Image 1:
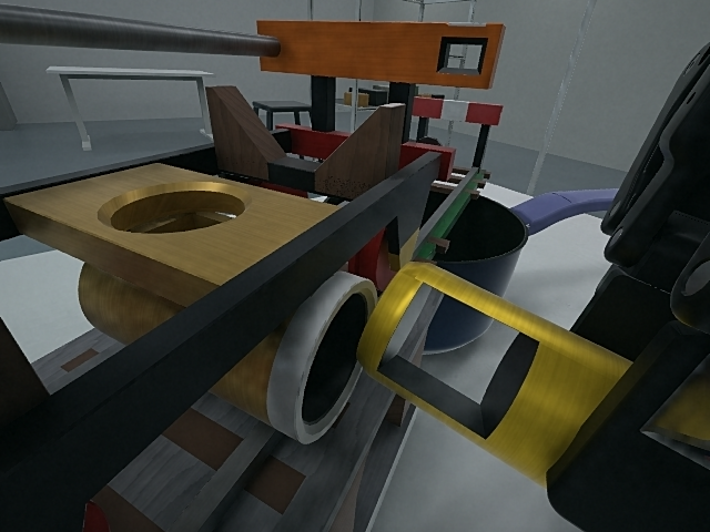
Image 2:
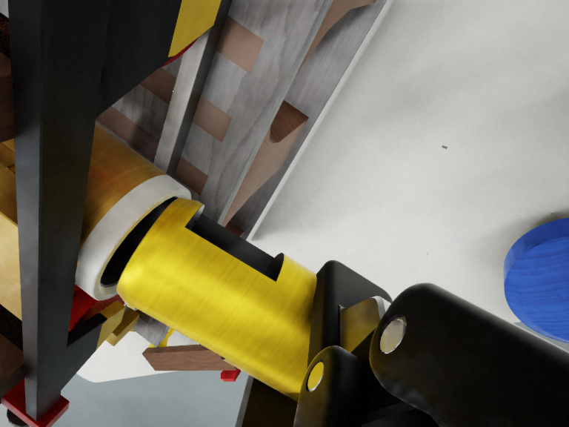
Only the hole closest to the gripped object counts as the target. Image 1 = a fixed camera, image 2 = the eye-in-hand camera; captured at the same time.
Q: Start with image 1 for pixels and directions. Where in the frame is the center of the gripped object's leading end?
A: x=385, y=310
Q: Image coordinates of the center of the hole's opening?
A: x=343, y=357
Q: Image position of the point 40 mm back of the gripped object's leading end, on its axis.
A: x=542, y=399
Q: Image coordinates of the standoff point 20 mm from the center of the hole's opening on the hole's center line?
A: x=421, y=391
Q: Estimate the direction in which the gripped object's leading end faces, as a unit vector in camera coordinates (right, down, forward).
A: [-0.84, -0.45, 0.31]
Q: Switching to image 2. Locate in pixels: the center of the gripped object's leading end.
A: x=149, y=243
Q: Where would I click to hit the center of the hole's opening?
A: x=146, y=244
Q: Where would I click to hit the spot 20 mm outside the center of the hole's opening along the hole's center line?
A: x=199, y=283
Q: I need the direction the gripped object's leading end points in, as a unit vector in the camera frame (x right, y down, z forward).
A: [-0.84, -0.53, -0.12]
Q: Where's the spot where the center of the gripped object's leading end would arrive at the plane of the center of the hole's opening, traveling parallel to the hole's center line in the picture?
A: x=134, y=232
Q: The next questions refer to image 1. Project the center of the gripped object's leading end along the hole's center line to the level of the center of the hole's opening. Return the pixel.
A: x=368, y=304
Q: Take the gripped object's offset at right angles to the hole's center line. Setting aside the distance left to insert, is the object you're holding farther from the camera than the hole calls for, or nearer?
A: Farther
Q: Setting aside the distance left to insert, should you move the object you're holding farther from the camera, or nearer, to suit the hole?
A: Nearer
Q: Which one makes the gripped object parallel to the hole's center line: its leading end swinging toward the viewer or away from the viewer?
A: away
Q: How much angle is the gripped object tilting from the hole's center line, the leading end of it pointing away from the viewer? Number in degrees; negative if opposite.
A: -4
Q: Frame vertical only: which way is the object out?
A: Toward the top
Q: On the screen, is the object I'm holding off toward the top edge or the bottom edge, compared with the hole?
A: top
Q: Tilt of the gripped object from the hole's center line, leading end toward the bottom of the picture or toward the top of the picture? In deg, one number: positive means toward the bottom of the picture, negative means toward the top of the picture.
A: -9
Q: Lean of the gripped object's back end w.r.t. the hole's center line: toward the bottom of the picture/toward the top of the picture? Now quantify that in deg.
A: down, 9°
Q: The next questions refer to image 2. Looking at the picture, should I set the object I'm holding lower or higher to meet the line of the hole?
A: lower
